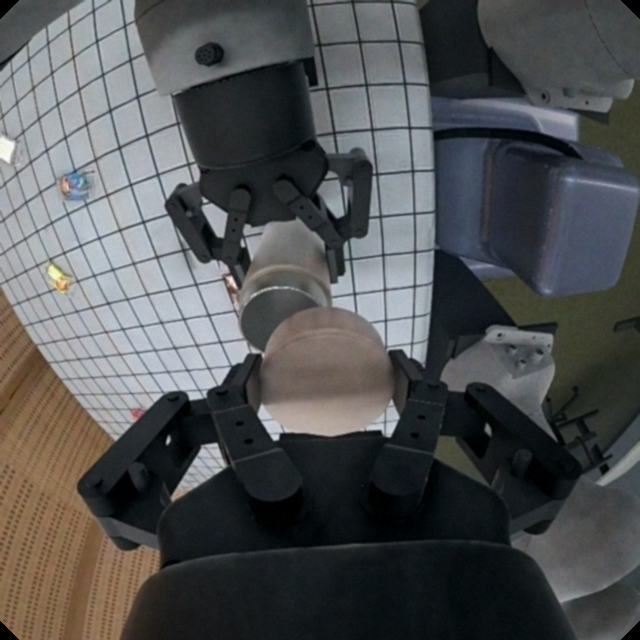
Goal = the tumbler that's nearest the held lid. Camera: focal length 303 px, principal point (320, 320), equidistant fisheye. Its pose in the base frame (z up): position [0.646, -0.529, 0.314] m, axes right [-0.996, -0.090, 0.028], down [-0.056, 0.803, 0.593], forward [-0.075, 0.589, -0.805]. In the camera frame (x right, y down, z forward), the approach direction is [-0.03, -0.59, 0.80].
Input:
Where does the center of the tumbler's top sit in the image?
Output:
(282, 326)
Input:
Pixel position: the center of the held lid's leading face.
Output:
(325, 362)
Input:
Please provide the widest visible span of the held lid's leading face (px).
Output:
120 px
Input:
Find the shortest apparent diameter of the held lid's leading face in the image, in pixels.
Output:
101 px
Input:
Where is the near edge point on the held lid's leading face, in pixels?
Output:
(329, 306)
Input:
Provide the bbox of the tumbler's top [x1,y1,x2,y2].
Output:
[237, 286, 329, 359]
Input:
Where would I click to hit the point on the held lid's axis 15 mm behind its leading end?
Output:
(326, 379)
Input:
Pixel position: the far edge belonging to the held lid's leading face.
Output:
(321, 407)
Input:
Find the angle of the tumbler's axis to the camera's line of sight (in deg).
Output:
38 deg
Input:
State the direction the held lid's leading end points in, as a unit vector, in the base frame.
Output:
[-0.03, 0.20, -0.98]
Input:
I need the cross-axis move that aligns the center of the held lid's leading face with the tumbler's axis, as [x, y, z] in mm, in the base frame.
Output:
[24.5, 3.2, 0.0]
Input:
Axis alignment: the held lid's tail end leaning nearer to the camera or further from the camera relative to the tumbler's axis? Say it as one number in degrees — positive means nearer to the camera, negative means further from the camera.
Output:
11
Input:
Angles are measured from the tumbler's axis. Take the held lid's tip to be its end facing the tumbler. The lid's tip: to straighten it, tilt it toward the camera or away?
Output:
Toward, by 11°.
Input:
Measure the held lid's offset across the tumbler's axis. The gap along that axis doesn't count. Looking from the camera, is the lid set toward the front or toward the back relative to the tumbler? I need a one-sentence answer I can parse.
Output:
It is set toward the front.
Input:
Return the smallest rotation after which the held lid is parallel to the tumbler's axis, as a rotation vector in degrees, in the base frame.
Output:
[-11, -2, 0]
